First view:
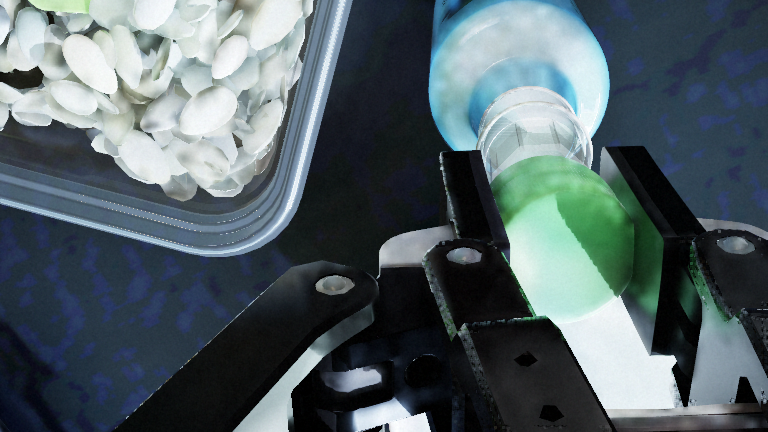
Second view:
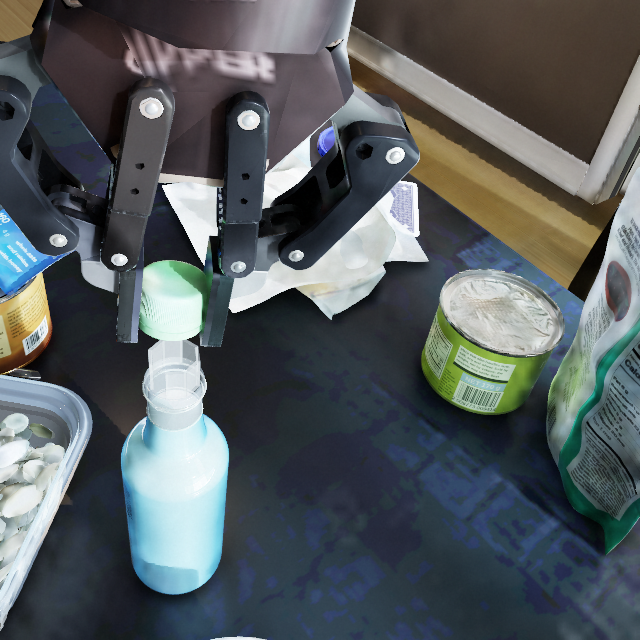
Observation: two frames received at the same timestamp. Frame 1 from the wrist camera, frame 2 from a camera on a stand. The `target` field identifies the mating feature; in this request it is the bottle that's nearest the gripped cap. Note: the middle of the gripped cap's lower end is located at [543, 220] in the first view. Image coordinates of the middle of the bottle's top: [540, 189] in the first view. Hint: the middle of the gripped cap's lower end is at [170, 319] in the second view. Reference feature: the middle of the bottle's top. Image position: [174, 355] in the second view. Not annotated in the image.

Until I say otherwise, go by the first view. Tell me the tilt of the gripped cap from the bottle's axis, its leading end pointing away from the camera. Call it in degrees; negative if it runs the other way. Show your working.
Leading end at [543, 220]
10 mm back along its center line: [554, 239]
If it were straight, that would be at [548, 244]
The difference has a component of 3.6 px closer to the camera
At about 5.12 px/mm, that's 3.6 / 5.12 = 0.7 mm
Its tail end leans asin(0.7 / 10) = 4° that way, so its leading end points farther from the camera
Answer: 4
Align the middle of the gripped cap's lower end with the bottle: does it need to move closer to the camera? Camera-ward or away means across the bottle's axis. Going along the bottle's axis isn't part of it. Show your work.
The first view: leading end at [543, 220], bottle at [540, 189]
The second view: leading end at [170, 319], bottle at [174, 355]
Let g be the gap along the axis, d the offset away from the first view's camera, and s the offset to the right in the first view
s ≈ -0.8 mm
In the first view it looks 5.6 mm out along the axis: 0.4 g + 0.91 d = 5.6
In the second view it looks 13.4 mm out along the axis: 0.68 g - 0.71 d + 0.19 s = 13.4
Solving: g = 18.1 mm, d = -1.8 mm
Answer: no
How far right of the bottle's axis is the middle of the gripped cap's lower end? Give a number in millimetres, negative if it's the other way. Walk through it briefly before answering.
Leading end at [543, 220], bottle at [540, 189]
Gap along the axis ≈ 18.1 mm
Pushed straight on, it lands at [535, 181]
Its miss has a component of 4.2 px left
Scale that way ≈ 5.02 px/mm
Offset = 4.2 / 5.02 = 0.8 mm
Answer: -0.8
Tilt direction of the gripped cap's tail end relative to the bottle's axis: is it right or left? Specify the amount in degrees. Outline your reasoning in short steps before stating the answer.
Leading end at [543, 220]
10 mm back along its center line: [554, 239]
If it were straight, that would be at [548, 244]
The difference has a component of 6.7 px right
At about 5.83 px/mm, that's 6.7 / 5.83 = 1.1 mm
Its tail end leans asin(1.1 / 10) = 6° that way, so its leading end points left
Answer: right, 6°
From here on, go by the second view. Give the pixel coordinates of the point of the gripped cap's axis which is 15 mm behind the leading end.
[173, 287]
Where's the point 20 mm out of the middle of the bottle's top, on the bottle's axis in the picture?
[173, 318]
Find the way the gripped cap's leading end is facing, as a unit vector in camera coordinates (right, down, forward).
[-0.21, 0.78, 0.60]
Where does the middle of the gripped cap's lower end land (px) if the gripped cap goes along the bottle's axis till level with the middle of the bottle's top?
[170, 352]
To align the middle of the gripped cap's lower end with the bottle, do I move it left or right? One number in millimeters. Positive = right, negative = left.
1.3
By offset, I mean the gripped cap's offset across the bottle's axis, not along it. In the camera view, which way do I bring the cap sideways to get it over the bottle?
To the right
